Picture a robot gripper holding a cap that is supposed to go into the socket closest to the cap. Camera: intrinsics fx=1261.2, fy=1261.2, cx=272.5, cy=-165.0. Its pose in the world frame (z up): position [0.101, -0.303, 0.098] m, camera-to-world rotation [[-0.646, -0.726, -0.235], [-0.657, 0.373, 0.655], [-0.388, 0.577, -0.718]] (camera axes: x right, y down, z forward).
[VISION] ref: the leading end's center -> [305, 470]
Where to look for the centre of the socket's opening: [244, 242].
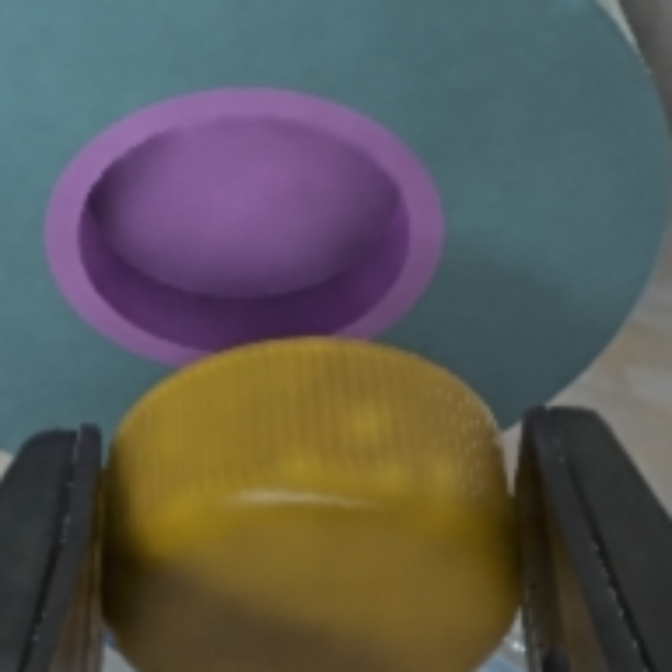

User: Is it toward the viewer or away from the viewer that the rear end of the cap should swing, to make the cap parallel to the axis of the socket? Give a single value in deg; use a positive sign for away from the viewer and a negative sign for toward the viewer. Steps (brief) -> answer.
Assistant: Leading end at [305, 470]
10 mm back along its center line: [312, 606]
If it were straight, that would be at [312, 606]
The difference has a component of 0.5 px toward the viewer
At about 8.39 px/mm, that's 0.5 / 8.39 = 0.1 mm
Its rear end leans asin(0.1 / 10) = 1° that way, so its leading end points away from the viewer
Final answer: 1
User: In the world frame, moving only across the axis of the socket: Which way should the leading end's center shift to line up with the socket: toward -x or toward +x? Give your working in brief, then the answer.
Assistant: Move to the right ≈ -4.4 mm, along [-0.63, -0.66, -0.42]
Move away from the viewer ≈ 2.1 mm, along [-0.76, 0.63, 0.14]
x: -4.4 × -0.63 + 2.1 × -0.76 = 1.2 mm
Final answer: +x
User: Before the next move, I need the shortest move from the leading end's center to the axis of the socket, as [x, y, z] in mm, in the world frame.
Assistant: [1.2, 4.2, 2.1]
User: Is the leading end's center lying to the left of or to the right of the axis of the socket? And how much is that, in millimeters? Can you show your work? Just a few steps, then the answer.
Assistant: Leading end at [305, 470], socket at [244, 242]
Gap along the axis ≈ 24.5 mm
Pushed straight in, it lands at [291, 224]
Its miss has a component of 47.8 px to the right
Scale that way ≈ 10.81 px/mm
Offset = 47.8 / 10.81 = 4.4 mm
Final answer: Right, 4.4 mm
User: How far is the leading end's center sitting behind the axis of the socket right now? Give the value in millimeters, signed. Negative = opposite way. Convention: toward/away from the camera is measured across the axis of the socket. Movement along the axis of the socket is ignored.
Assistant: -2.1
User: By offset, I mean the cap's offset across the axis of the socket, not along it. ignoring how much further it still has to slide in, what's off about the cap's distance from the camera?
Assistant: it's too close
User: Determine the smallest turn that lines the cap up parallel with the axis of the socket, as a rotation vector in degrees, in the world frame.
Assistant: [0, 0, 0]
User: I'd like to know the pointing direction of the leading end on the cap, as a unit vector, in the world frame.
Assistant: [0.17, 0.41, -0.90]
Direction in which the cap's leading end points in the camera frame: [-0.03, -0.48, 0.87]
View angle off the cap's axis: 56°
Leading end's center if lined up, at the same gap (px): [247, 490]
